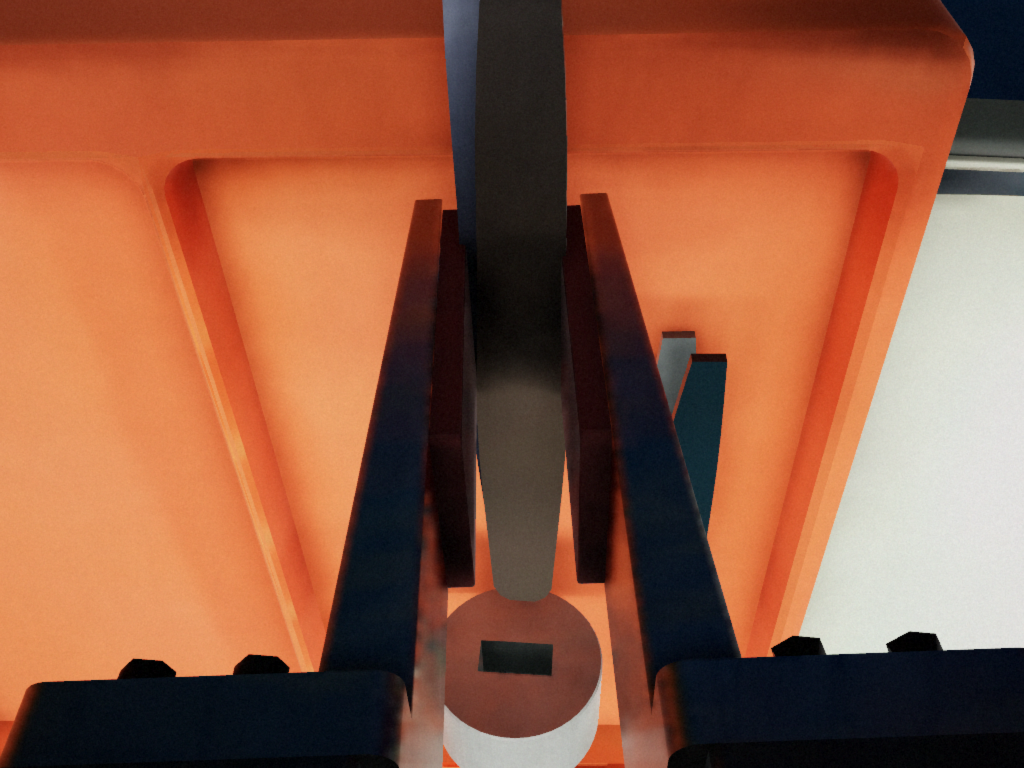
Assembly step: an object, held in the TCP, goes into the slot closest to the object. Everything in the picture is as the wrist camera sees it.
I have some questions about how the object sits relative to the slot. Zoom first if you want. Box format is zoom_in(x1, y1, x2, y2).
zoom_in(400, 410, 730, 740)
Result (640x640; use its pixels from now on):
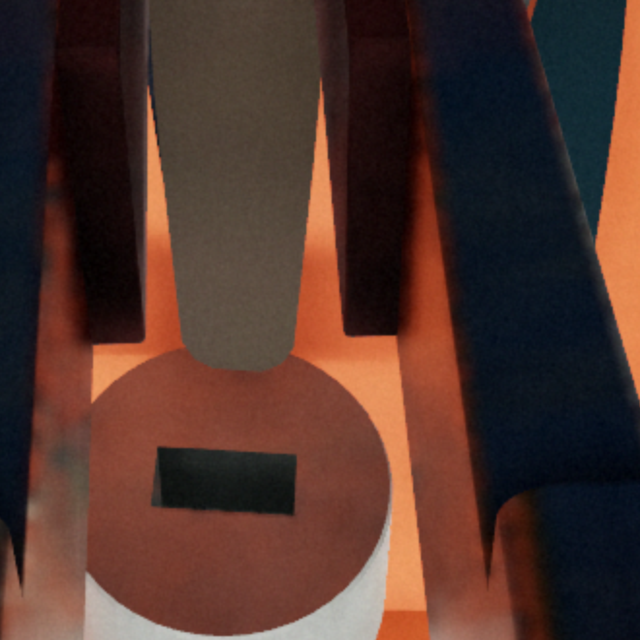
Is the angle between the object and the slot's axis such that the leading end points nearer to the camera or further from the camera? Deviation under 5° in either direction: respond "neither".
neither
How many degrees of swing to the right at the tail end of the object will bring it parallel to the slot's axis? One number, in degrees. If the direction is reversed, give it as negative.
0
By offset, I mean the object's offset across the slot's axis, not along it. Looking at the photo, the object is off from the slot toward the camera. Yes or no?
No
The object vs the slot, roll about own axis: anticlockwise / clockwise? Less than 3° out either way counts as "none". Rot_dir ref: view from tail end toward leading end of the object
none
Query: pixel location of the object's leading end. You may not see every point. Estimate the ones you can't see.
(239, 354)
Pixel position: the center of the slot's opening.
(224, 480)
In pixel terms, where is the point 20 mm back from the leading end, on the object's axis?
(234, 216)
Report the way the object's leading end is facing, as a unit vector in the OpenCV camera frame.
[0.03, 0.71, 0.71]
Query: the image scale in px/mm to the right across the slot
10.7
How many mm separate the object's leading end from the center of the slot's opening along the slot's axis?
18.1 mm
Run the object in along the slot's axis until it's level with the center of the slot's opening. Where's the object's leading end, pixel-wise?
(241, 465)
